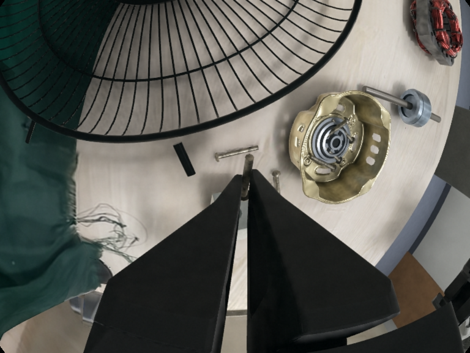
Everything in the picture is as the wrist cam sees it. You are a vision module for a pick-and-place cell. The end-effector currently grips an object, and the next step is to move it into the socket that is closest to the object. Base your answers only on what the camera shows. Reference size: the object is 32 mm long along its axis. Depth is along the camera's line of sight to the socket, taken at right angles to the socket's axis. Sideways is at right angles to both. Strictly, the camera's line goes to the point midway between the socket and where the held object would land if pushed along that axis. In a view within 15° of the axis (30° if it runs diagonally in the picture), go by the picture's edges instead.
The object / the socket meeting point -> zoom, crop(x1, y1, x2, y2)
crop(190, 150, 290, 250)
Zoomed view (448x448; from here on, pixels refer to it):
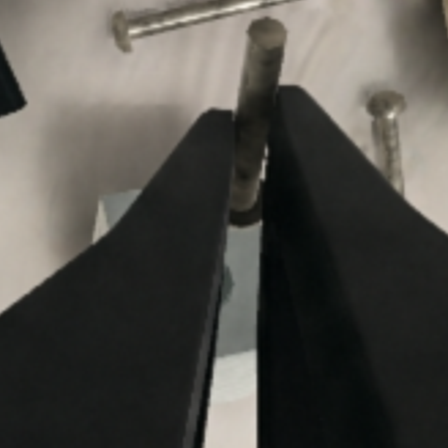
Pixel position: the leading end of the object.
(238, 208)
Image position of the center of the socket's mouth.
(199, 282)
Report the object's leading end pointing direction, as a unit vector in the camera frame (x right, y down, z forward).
[-0.05, 0.57, 0.82]
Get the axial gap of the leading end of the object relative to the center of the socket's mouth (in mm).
31.9 mm
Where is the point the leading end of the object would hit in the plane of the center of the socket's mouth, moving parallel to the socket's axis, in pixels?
(192, 299)
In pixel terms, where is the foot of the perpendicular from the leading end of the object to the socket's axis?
(245, 187)
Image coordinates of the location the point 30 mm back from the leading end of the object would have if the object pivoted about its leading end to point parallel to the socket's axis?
(308, 64)
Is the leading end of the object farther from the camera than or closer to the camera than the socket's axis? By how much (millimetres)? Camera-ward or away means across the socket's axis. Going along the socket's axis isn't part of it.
closer, 3.1 mm
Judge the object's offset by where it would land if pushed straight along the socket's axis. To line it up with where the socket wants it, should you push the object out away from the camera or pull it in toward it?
Push out
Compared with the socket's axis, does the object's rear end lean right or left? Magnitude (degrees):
left, 8°
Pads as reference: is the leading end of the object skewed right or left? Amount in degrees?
left, 1°
